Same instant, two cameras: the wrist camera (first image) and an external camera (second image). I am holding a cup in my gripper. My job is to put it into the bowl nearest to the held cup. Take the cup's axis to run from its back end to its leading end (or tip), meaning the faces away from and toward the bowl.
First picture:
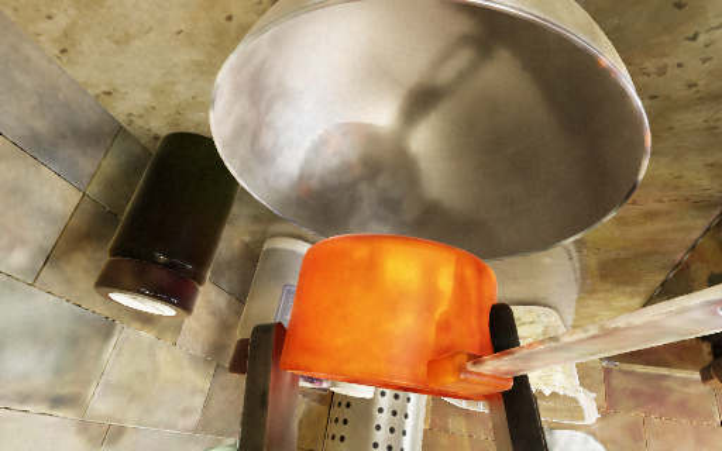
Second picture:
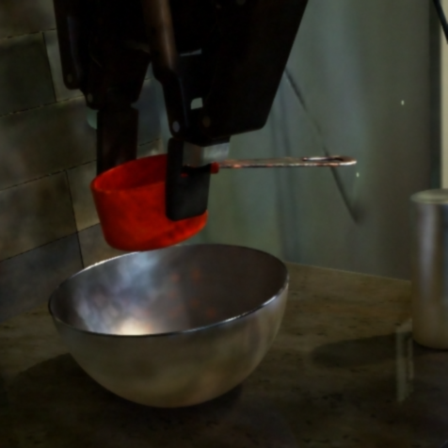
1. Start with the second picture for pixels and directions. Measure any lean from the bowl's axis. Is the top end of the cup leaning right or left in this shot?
Left.
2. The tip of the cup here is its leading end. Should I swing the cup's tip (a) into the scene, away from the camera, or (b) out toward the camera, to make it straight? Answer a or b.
b
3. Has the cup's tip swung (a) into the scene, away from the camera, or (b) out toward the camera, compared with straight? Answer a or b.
a
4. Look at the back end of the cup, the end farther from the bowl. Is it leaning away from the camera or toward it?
Toward it
